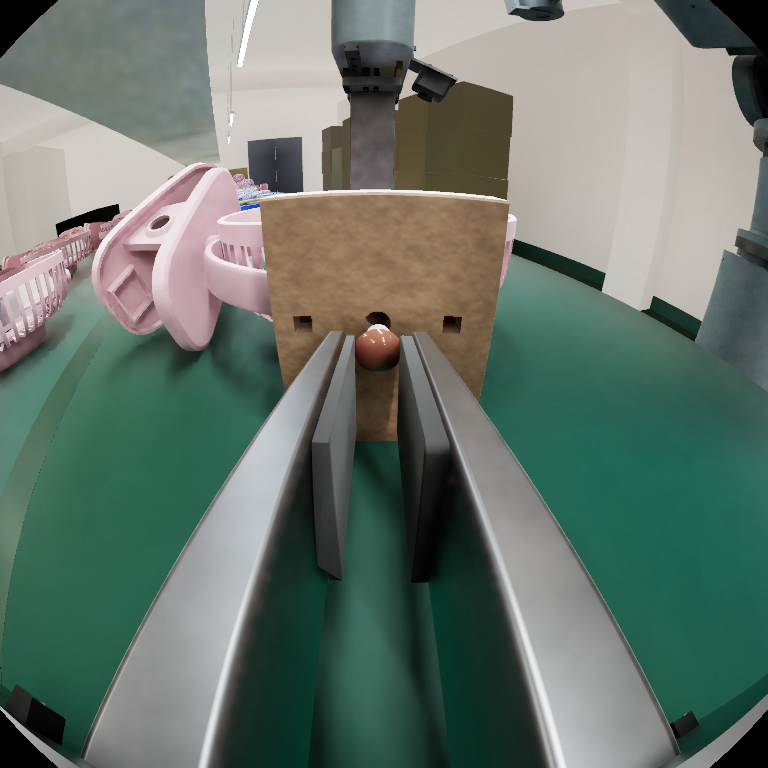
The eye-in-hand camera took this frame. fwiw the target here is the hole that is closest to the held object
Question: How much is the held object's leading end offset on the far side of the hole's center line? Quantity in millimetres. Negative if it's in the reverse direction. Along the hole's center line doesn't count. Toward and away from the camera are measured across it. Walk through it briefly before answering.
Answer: Leading end at (378, 335), hole at (377, 323)
Gap along the axis ≈ 4.3 mm
Pushed straight in, it lands at (378, 328)
Its miss has a component of 4.7 px to the far side
Scale that way ≈ 3.13 px/mm
Offset = 4.7 / 3.13 = 1.5 mm
=> 1.5
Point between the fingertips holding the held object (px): (378, 385)
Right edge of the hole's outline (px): (391, 324)
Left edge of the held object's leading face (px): (366, 334)
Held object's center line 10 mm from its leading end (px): (378, 352)
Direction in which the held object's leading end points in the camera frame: [-0.01, -0.57, 0.82]
